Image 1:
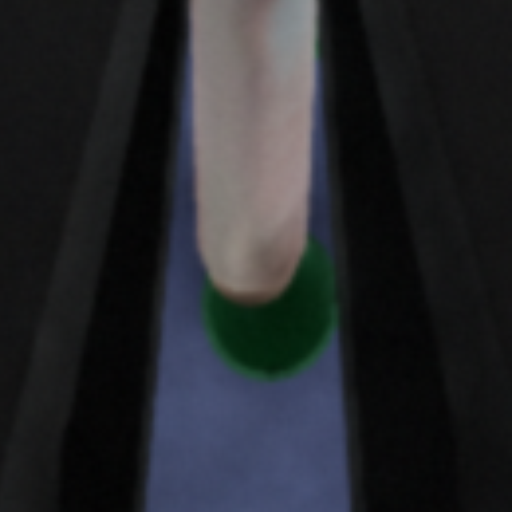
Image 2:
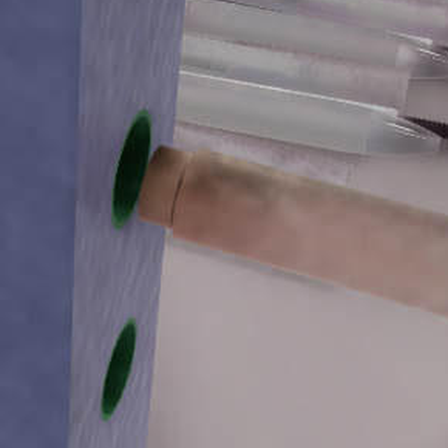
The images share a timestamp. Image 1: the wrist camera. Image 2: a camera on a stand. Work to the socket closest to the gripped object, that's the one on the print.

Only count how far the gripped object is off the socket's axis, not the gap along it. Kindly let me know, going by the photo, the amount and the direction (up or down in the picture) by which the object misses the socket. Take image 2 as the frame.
Down, 1.0 mm
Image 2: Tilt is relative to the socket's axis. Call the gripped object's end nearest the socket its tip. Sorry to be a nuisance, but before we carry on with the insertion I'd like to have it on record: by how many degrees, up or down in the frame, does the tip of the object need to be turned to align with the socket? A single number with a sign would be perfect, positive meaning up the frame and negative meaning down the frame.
-2.4°
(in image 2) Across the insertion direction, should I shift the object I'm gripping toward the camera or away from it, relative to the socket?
I should shift it toward the camera.
